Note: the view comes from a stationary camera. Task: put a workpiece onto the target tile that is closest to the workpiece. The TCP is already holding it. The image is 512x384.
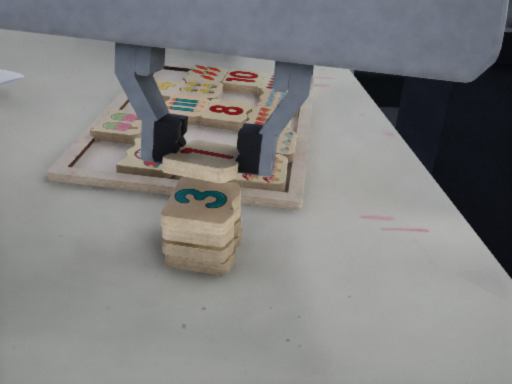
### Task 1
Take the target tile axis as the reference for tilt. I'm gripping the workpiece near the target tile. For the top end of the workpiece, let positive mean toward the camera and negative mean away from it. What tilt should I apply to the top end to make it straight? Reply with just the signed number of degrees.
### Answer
10

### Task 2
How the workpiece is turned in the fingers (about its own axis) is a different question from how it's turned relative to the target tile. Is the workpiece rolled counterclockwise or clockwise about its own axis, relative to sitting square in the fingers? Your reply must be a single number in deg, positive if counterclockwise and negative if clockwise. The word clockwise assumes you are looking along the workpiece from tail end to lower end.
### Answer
-9

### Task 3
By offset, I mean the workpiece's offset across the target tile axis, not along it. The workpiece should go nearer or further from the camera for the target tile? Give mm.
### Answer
Nearer, 1 mm.

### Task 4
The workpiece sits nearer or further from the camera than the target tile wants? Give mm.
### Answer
Further, 1 mm.

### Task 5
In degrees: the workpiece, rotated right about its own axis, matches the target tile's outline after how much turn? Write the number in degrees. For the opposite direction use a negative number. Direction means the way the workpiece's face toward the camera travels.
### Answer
9

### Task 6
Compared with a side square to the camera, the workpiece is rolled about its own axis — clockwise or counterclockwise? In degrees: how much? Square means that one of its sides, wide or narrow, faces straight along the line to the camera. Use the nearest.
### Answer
clockwise, 19°
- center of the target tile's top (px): [204, 198]
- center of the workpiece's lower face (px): [209, 167]
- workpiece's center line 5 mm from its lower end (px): [210, 155]
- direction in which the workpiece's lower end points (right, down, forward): [-0.10, 0.94, 0.32]
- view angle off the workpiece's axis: 73°
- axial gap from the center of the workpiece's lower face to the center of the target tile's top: 14 mm
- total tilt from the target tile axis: 10°
